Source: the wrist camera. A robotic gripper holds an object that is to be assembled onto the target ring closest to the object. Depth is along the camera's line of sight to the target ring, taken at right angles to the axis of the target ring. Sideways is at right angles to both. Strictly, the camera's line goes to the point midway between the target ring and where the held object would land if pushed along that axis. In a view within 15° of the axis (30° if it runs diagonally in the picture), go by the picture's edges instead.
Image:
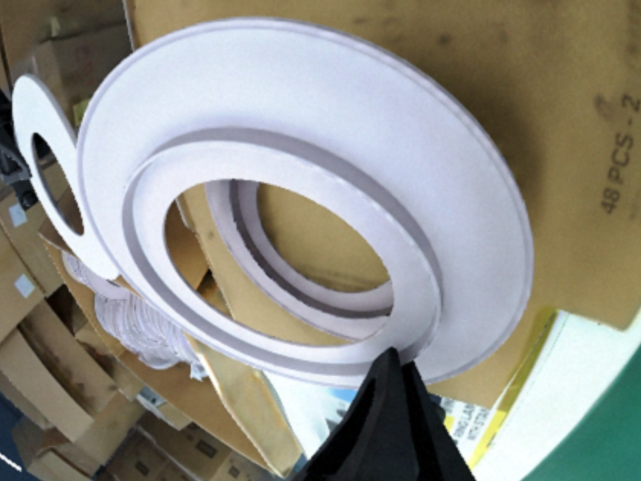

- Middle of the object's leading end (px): (270, 280)
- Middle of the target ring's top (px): (316, 234)
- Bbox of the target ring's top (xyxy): [227, 119, 431, 320]
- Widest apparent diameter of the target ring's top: 230 px
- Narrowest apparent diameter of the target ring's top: 169 px
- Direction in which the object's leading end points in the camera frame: [0.23, -0.78, 0.59]
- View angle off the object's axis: 56.8 degrees
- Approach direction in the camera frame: [0.44, -0.63, 0.64]
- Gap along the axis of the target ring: 6.15 cm
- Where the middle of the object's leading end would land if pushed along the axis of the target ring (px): (339, 210)
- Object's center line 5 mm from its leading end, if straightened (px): (263, 287)

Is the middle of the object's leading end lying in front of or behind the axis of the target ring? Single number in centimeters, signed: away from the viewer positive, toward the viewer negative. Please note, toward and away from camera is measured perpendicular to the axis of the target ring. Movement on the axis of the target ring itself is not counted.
-2.55

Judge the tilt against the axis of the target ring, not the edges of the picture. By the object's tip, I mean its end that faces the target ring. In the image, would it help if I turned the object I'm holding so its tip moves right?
Yes
